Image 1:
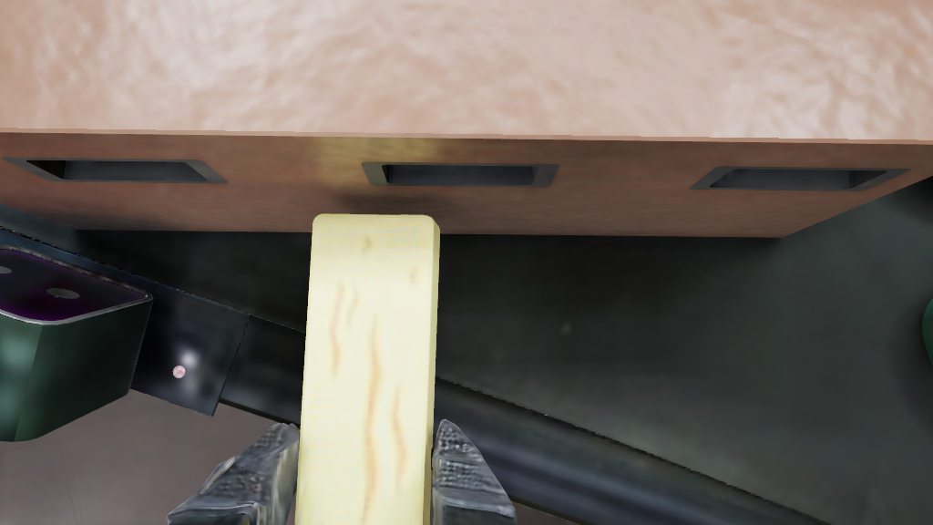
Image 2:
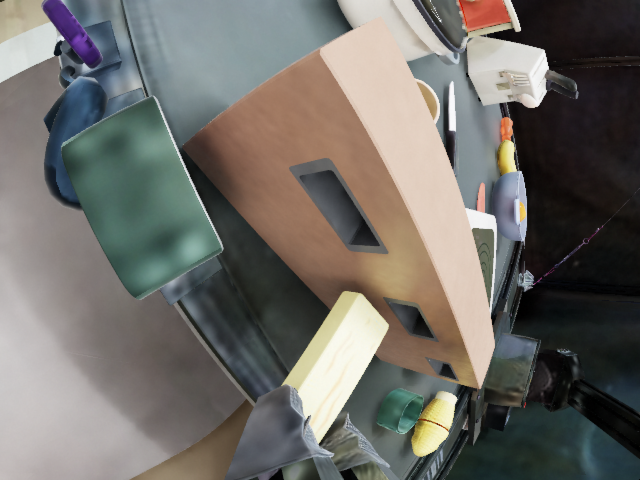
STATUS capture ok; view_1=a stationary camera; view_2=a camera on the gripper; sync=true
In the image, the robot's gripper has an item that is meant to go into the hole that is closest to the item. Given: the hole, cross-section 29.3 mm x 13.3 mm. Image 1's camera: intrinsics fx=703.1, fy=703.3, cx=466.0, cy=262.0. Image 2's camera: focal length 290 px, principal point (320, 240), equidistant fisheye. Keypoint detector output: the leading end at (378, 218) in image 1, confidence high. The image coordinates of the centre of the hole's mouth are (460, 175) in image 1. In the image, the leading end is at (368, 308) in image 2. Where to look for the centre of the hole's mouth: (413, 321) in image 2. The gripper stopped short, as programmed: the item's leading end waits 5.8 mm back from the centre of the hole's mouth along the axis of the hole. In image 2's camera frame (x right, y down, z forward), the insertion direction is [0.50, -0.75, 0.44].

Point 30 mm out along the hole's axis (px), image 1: (458, 331)
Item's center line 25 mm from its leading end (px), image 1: (372, 338)
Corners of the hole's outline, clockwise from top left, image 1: (380, 164), (540, 166), (532, 185), (387, 183)
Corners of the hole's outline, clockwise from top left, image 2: (388, 301), (416, 307), (434, 338), (410, 332)
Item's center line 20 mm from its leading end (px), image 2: (343, 349)
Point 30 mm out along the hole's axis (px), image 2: (383, 384)
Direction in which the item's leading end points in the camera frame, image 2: [0.53, -0.73, 0.43]
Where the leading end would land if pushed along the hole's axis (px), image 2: (374, 296)
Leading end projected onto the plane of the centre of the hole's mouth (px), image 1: (378, 190)

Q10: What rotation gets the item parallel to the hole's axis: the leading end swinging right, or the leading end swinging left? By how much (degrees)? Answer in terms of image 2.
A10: 2° left

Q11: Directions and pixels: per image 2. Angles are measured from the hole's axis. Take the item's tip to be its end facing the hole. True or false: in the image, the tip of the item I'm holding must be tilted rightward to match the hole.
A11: False

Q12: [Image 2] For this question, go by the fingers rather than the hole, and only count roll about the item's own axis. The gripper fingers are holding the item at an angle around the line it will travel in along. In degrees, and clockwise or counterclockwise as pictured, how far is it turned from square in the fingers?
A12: 8 degrees, counterclockwise

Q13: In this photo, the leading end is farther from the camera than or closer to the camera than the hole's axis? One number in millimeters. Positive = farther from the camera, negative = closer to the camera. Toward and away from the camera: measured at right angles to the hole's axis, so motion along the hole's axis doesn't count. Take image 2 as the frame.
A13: -8

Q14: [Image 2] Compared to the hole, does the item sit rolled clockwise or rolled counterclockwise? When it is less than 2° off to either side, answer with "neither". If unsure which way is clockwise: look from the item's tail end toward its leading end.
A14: Counterclockwise

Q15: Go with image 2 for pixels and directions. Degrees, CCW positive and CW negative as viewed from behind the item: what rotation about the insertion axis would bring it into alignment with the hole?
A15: -6°

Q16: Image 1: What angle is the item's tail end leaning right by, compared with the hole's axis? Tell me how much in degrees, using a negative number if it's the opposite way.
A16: -1
